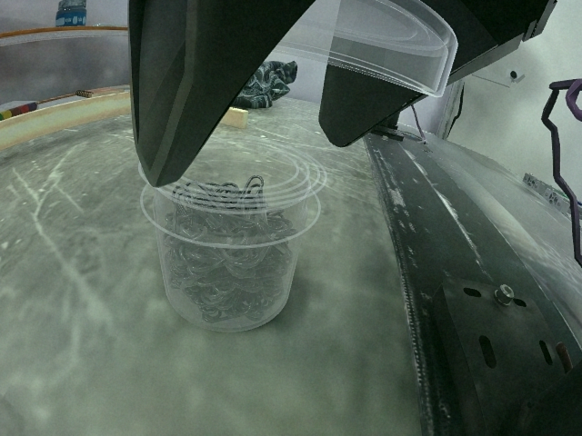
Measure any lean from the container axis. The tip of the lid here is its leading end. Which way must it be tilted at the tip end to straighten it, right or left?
right

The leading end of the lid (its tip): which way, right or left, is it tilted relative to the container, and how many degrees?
Left, 2.5°

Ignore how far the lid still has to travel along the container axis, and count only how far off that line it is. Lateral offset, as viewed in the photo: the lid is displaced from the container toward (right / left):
Right

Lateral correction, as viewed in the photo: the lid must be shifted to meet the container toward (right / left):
Left

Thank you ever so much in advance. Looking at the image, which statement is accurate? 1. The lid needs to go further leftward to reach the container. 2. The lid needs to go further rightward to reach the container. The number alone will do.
1

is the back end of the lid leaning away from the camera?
no

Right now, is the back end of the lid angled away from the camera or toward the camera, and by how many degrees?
Toward the camera, 2.5 degrees

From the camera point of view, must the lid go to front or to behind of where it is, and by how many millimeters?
To behind, 18.7 mm
